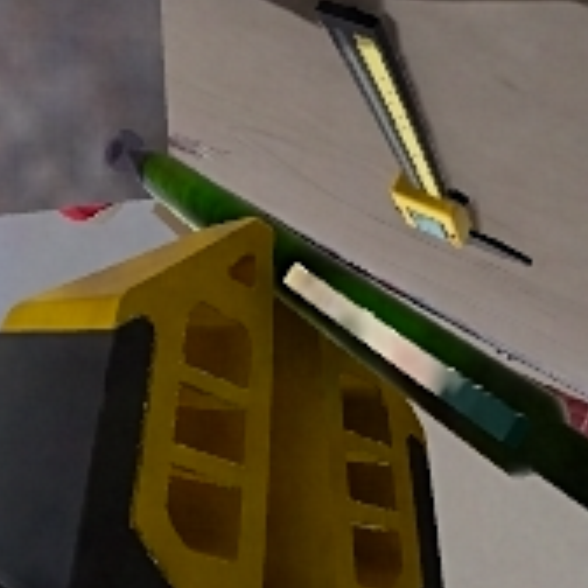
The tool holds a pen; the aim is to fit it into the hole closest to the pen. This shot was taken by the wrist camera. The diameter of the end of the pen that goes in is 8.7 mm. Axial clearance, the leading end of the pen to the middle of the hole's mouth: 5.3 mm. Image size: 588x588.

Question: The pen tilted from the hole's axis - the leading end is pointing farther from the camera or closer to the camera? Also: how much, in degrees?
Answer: 3 degrees closer

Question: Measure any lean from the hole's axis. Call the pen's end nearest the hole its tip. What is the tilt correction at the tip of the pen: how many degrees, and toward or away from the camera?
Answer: 3° away from the camera
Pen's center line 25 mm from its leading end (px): (167, 178)

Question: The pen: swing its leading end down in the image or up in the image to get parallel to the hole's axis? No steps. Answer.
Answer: Down

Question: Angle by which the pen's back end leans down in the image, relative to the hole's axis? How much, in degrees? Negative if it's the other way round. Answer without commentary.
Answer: 7
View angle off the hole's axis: 18 degrees
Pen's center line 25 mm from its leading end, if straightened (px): (167, 163)
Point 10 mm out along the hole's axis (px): (137, 155)
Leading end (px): (131, 152)
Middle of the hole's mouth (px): (124, 151)
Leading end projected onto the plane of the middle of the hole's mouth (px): (124, 150)
